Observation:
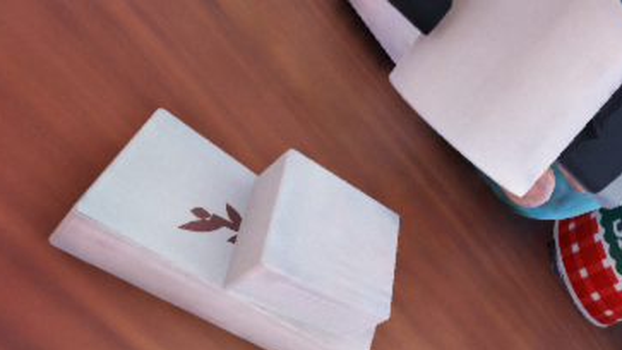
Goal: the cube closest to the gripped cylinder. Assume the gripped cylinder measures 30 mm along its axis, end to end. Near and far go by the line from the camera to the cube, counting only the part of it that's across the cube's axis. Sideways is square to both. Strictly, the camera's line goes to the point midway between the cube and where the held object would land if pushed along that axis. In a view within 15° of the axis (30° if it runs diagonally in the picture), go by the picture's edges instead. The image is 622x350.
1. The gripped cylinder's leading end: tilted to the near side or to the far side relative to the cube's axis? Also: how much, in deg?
23 degrees to the near side

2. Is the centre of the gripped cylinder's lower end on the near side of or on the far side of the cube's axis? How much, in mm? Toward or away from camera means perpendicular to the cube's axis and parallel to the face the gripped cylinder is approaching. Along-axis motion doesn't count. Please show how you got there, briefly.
Leading end at (458, 139), cube at (342, 235)
Gap along the axis ≈ 38.2 mm
Pushed straight on, it lands at (327, 229)
Its miss has a component of 8.4 px to the near side
Scale that way ≈ 3.41 px/mm
Offset = 8.4 / 3.41 = 2.5 mm
Answer: 2.5 mm to the near side

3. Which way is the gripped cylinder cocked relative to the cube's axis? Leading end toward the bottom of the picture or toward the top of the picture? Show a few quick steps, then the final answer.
Leading end at (458, 139)
20 mm back along its center line: (537, 42)
If it were straight, that would be at (554, 73)
The difference has a component of 37.9 px toward the top of the picture
At about 6.88 px/mm, that's 37.9 / 6.88 = 5.5 mm
Its tail end leans asin(5.5 / 20) = 16° that way, so its leading end points toward the bottom of the picture
Answer: Down
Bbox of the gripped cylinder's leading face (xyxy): [387, 77, 521, 197]
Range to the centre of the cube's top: 11.8 cm
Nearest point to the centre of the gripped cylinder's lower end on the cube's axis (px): (472, 148)
